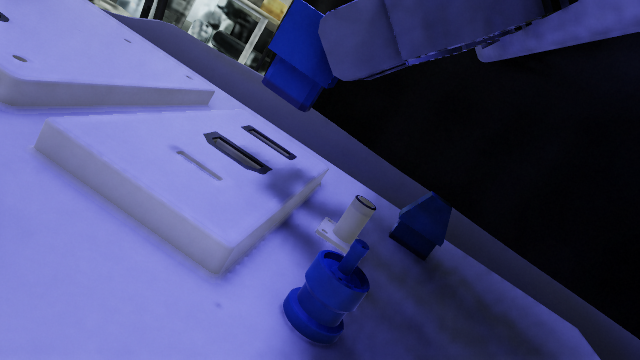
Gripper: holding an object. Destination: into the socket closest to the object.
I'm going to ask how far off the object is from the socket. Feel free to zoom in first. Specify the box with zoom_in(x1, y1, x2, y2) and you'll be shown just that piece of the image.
zoom_in(90, 0, 350, 260)
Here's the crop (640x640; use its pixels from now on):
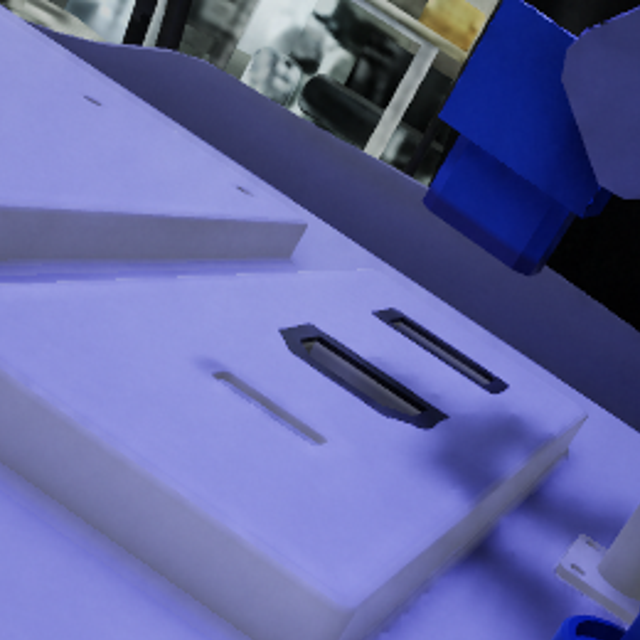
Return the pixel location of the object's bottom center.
(479, 238)
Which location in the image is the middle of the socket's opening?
(359, 376)
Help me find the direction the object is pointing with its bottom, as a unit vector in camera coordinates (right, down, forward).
[-0.54, 0.78, 0.32]
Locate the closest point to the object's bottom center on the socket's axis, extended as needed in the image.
(450, 219)
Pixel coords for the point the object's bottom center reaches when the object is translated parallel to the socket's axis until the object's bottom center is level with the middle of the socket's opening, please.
(386, 395)
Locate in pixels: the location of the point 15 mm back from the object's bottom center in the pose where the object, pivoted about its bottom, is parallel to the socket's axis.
(540, 134)
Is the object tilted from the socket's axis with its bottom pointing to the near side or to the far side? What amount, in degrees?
4° to the far side
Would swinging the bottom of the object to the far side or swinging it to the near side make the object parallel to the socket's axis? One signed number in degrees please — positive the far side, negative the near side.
-4
